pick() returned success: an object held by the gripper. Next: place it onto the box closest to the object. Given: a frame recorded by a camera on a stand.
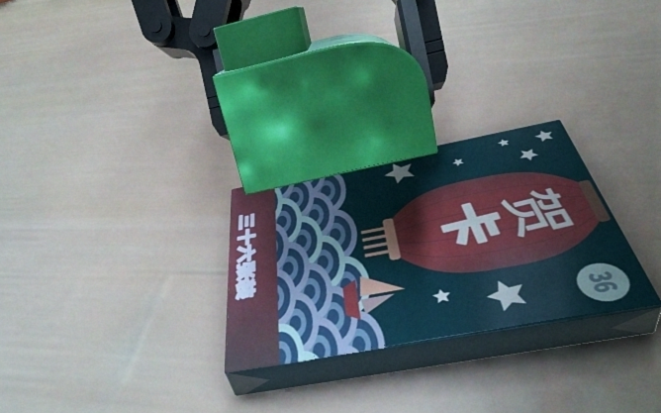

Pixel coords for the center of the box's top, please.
[405, 235]
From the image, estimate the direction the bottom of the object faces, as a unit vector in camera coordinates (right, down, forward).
[0.24, 0.91, 0.34]
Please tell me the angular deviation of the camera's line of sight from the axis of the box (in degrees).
40.7 deg
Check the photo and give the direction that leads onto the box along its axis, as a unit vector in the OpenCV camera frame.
[0.25, 0.64, 0.72]
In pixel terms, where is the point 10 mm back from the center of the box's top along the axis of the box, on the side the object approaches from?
[403, 218]
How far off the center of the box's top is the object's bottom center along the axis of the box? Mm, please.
36 mm
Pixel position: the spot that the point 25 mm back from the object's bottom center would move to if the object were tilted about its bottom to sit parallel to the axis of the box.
[323, 96]
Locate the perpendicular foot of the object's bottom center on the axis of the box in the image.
[395, 167]
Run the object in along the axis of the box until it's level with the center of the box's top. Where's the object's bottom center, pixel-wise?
[353, 218]
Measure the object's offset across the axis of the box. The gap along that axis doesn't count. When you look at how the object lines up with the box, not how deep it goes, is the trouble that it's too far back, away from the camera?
Yes
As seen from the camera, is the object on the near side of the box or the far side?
far
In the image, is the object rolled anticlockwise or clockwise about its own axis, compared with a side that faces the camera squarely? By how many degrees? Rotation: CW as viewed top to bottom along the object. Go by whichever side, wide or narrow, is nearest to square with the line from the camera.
clockwise, 1.9 deg
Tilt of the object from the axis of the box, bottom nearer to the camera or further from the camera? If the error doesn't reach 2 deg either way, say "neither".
nearer
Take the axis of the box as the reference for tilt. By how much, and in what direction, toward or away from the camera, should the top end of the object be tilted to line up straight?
27.1° toward the camera
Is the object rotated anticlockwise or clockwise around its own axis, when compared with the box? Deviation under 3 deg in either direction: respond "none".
none
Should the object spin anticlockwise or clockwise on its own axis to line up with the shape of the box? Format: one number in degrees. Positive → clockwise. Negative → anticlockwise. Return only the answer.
1.1
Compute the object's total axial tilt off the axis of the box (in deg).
27.1 deg
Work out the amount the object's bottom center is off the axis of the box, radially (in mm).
24 mm
